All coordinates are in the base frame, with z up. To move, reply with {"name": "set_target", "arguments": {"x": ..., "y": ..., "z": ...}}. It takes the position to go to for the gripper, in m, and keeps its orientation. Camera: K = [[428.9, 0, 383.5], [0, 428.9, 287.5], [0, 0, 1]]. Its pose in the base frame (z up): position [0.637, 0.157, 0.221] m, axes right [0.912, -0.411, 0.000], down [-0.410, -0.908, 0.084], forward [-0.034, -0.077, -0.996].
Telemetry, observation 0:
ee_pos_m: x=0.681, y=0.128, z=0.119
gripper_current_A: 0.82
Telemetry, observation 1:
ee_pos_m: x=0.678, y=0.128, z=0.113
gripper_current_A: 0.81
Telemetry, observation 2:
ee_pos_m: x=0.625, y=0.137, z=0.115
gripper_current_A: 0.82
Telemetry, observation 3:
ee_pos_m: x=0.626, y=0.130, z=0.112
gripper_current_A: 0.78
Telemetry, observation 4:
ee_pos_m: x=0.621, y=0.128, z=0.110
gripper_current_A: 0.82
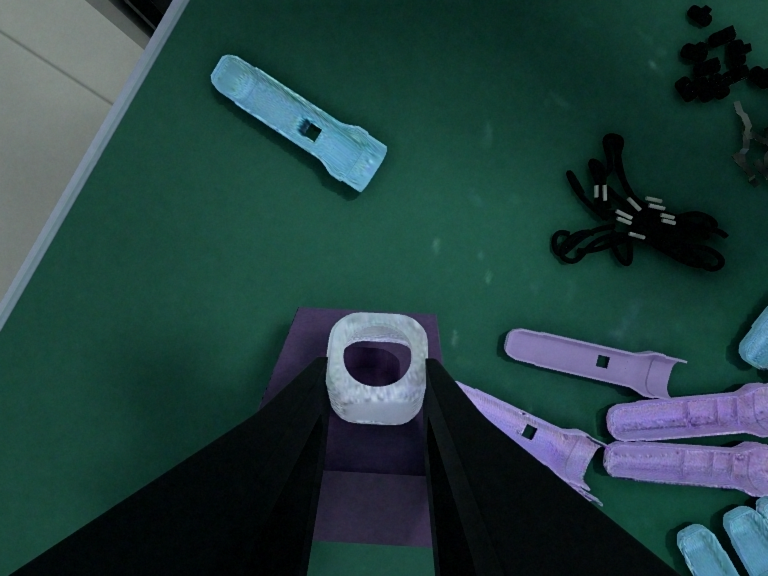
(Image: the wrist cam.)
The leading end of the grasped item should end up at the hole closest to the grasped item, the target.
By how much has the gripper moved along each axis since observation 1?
x=-0.057, y=0.000, z=-0.003
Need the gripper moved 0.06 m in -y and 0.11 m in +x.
{"name": "set_target", "arguments": {"x": 0.731, "y": 0.068, "z": 0.110}}
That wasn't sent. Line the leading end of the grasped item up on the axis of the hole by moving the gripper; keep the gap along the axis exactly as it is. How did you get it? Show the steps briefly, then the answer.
Now at x=0.621, y=0.128, z=0.110
Move by x=-0.004, y=0.009, z=-0.013
x: 0.621 - 0.004 = 0.617
y: 0.128 + 0.009 = 0.137
z: 0.110 - 0.013 = 0.097
So: {"name": "set_target", "arguments": {"x": 0.617, "y": 0.137, "z": 0.097}}
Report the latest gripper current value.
0.82 A
